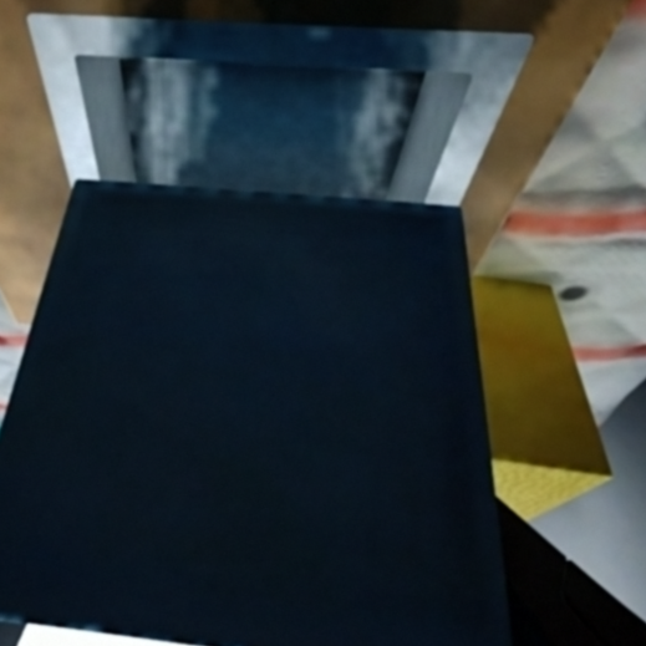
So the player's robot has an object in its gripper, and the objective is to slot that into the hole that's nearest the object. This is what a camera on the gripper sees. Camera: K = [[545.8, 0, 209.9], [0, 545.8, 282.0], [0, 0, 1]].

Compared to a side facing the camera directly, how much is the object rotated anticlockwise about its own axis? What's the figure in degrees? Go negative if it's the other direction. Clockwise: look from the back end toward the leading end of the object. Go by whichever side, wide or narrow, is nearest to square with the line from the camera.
0

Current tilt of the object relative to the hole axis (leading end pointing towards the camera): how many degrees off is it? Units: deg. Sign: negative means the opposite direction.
10

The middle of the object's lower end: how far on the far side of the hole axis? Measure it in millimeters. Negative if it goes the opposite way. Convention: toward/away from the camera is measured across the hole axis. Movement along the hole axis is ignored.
11.9

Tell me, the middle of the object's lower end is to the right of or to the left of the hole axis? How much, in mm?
Right, 0.9 mm

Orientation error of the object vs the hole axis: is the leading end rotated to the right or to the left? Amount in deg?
0°

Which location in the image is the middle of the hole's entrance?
(255, 210)

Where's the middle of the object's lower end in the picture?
(253, 283)

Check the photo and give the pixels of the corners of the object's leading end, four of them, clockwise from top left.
(68, 174), (465, 203), (372, 352), (130, 329)

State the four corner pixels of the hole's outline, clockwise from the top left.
(67, 54), (476, 73), (380, 314), (123, 292)

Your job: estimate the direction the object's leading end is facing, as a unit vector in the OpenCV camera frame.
[0.12, -0.87, 0.47]

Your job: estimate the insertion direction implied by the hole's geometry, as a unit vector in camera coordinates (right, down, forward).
[0.12, -0.78, 0.62]

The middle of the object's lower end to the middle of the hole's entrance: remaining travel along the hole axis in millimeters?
8.8 mm

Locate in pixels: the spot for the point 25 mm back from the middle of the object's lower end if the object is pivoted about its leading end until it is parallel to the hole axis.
(243, 394)

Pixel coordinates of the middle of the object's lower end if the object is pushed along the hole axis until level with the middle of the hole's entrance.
(255, 251)
